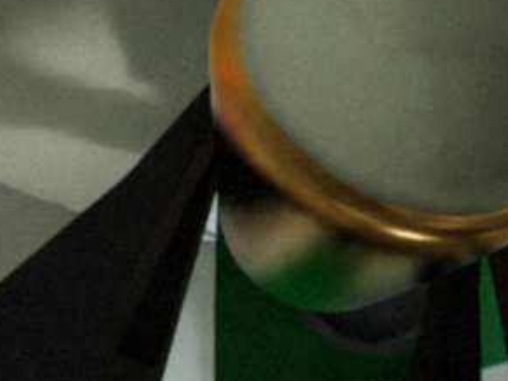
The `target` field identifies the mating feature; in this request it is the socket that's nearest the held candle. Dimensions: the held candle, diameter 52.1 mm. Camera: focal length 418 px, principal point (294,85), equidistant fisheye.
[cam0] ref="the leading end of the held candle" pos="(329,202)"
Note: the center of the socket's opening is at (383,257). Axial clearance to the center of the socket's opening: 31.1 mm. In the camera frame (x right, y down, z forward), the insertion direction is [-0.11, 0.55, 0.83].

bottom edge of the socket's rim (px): (388,343)
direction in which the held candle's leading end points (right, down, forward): [-0.10, 0.54, 0.84]
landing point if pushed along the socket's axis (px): (310,232)
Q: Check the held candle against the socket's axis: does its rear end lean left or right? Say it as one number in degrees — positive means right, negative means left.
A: -1
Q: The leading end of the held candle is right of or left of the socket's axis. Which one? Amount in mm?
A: left, 22.8 mm
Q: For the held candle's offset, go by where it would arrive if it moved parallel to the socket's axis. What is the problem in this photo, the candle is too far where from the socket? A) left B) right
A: A
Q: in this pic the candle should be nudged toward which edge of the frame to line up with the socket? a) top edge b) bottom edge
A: b
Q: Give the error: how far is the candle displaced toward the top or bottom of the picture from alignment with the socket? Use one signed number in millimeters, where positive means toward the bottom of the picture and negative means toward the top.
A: -8.4 mm
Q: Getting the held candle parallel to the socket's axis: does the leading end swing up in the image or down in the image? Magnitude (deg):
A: down, 1°
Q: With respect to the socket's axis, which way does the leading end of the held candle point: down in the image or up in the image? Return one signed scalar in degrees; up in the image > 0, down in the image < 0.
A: 1
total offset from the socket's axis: 24.3 mm
